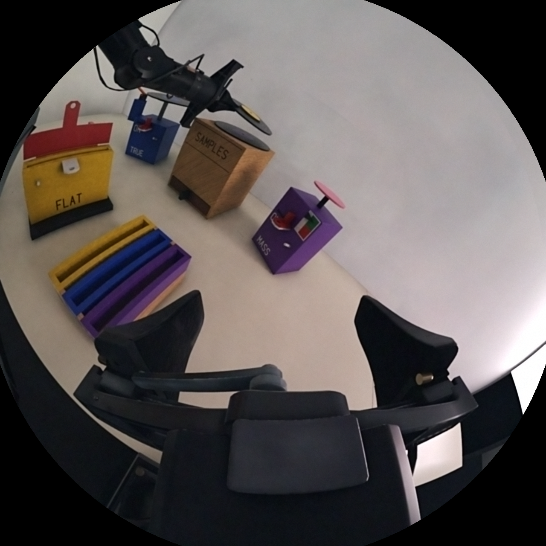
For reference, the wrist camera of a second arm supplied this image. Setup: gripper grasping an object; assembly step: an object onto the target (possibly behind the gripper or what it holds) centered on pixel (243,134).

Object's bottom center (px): [248, 115]
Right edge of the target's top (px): [270, 149]
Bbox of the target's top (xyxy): [214, 120, 269, 150]
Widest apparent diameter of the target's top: 62 px
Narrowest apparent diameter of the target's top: 9 px
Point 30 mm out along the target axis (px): [249, 123]
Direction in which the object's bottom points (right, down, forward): [-0.71, 0.43, 0.55]
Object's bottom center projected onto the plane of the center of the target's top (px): [238, 130]
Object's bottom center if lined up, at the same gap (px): [253, 118]
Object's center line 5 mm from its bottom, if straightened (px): [249, 113]

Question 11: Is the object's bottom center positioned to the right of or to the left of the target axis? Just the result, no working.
Left

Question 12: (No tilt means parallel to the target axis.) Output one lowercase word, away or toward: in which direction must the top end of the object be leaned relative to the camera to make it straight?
away

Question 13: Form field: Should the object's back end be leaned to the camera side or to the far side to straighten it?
The back end should be leaned 5° to the far side.

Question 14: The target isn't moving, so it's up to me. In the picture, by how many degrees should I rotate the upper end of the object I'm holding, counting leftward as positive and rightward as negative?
12°

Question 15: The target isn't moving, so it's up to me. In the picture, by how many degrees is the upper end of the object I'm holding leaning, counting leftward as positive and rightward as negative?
-12°
